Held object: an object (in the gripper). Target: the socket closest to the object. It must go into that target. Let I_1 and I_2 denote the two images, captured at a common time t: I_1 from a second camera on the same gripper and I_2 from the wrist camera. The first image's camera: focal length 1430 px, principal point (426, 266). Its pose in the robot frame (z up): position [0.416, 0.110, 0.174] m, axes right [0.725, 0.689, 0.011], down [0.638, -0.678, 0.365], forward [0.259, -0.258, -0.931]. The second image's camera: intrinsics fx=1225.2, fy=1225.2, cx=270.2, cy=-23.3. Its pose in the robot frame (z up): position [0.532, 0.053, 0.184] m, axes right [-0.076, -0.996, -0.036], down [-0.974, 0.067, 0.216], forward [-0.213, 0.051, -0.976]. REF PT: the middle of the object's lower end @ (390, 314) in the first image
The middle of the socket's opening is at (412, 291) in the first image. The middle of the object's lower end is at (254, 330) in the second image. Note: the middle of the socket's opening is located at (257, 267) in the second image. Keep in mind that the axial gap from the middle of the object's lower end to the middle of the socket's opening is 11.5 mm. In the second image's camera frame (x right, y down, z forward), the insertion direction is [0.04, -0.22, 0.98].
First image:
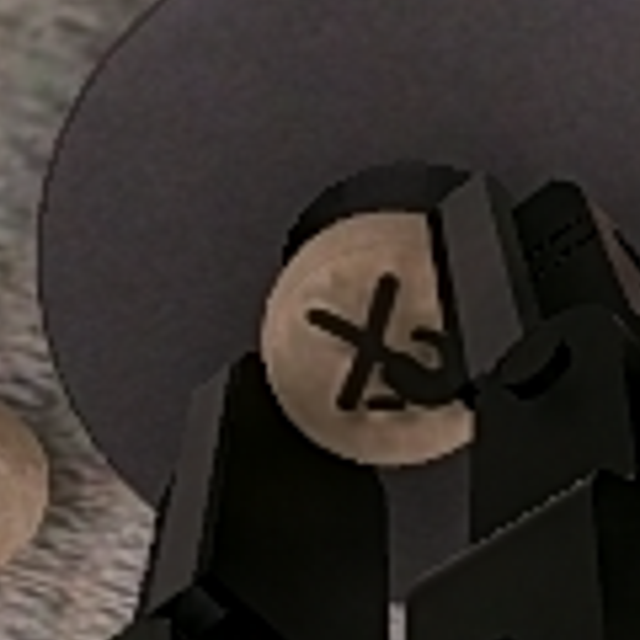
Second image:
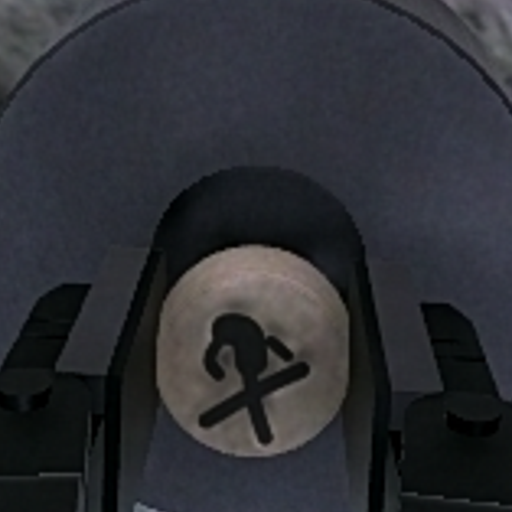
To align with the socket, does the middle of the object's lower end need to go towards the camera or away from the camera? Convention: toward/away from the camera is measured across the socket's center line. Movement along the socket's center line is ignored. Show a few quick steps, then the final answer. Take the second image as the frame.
The second image: leading end at (254, 330), socket at (257, 267)
The first image: leading end at (390, 314), socket at (412, 291)
Let g be the gap along the axis, d the offset away from the second image's camera, and s the offset to the right in the second image
s ≈ 0.5 mm
In the second image it looks 7.9 mm out along the axis: 0.44 g + 0.9 d = 7.9
In the first image it looks 2.3 mm out along the axis: 0.38 g - 0.74 d + 0.55 s = 2.3
Solving: g = 11.5 mm, d = 3.2 mm
Answer: Towards
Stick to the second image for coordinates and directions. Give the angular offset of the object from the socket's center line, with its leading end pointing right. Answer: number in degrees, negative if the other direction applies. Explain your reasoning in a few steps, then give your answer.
Leading end at (254, 330)
10 mm back along its center line: (252, 366)
If it were straight, that would be at (250, 371)
The difference has a component of 0.9 px right
At about 8.26 px/mm, that's 0.9 / 8.26 = 0.1 mm
Its tail end leans asin(0.1 / 10) = 1° that way, so its leading end points left
Answer: -1
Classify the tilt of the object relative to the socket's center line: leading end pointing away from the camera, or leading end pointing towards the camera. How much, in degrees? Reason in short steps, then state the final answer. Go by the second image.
Leading end at (254, 330)
10 mm back along its center line: (252, 366)
If it were straight, that would be at (250, 371)
The difference has a component of 5.5 px towards the camera
At about 7.49 px/mm, that's 5.5 / 7.49 = 0.7 mm
Its tail end leans asin(0.7 / 10) = 4° that way, so its leading end points away from the camera
Answer: Away, 4°
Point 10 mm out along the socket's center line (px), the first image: (412, 328)
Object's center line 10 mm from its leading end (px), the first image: (392, 361)
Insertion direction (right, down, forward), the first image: [-0.01, -0.37, 0.93]
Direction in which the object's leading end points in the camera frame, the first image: [-0.05, -0.42, 0.90]
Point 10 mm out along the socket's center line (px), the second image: (254, 302)
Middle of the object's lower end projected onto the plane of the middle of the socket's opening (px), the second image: (258, 289)
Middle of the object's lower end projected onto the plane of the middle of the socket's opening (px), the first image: (391, 272)
